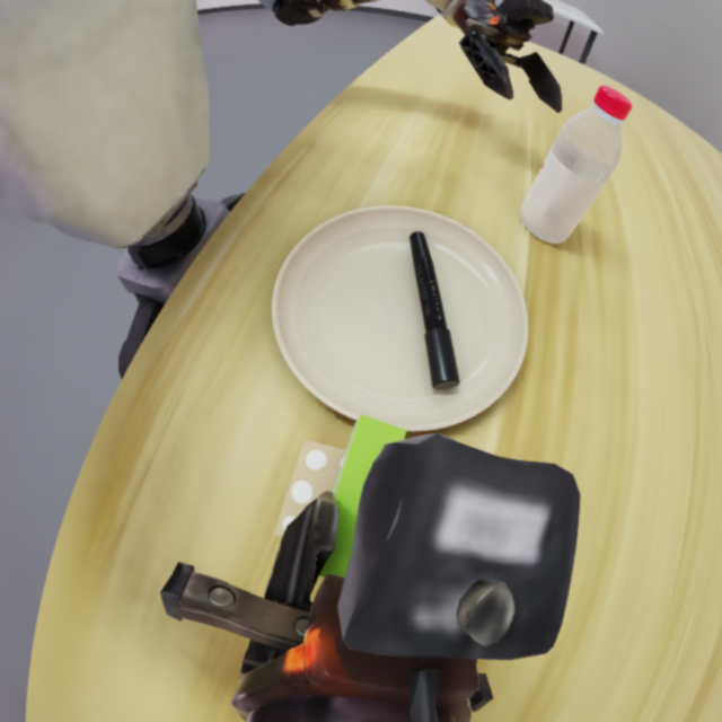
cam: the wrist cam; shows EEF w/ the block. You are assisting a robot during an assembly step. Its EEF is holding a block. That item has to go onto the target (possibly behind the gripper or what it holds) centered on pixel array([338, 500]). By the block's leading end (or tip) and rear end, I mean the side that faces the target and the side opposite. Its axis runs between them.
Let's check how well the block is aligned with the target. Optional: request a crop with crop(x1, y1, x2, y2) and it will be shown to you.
crop(220, 400, 450, 630)
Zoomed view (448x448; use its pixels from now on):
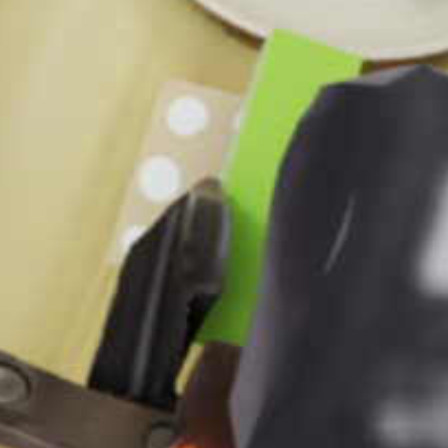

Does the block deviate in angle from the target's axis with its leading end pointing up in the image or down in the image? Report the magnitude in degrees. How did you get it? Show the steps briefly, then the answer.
Leading end at [264, 197]
10 mm back along its center line: [273, 193]
If it were straight, that would be at [266, 197]
The difference has a component of 3.2 px up in the image
At about 4.5 px/mm, that's 3.2 / 4.5 = 0.7 mm
Its rear end leans asin(0.7 / 10) = 4° that way, so its leading end points down in the image
Answer: 4° down

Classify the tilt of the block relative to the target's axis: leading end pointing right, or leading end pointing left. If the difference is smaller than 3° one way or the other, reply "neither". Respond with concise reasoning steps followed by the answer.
Leading end at [264, 197]
10 mm back along its center line: [273, 193]
If it were straight, that would be at [266, 197]
The difference has a component of 7.3 px right
At about 4.59 px/mm, that's 7.3 / 4.59 = 1.6 mm
Its rear end leans asin(1.6 / 10) = 9° that way, so its leading end points left
Answer: left
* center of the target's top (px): [231, 195]
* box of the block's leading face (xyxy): [170, 41, 348, 357]
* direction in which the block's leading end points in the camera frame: [-0.20, 0.44, 0.88]
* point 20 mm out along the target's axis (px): [230, 195]
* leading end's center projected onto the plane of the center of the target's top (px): [262, 197]
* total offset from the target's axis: 8.1 mm
